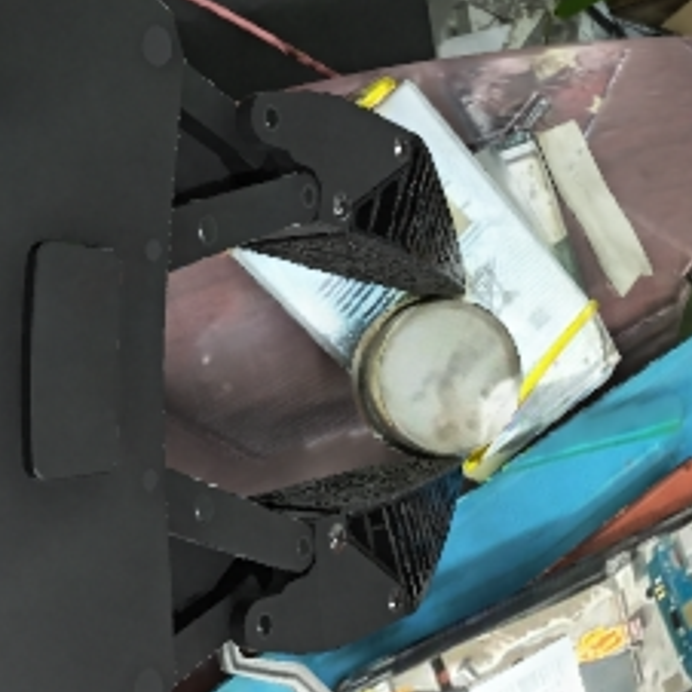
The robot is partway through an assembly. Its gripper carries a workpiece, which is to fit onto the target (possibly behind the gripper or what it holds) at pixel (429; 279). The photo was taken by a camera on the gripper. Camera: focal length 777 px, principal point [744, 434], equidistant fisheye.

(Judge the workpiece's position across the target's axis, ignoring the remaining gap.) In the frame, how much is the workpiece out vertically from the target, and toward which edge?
25.6 mm, toward the bottom edge
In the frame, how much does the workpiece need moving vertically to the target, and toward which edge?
25.6 mm, toward the top edge
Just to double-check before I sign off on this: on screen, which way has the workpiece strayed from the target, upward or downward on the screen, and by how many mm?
Downward, 25.6 mm
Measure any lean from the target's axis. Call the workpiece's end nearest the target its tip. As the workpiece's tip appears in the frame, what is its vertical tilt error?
Tip tilted down
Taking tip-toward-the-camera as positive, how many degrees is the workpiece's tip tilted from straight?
-7 degrees
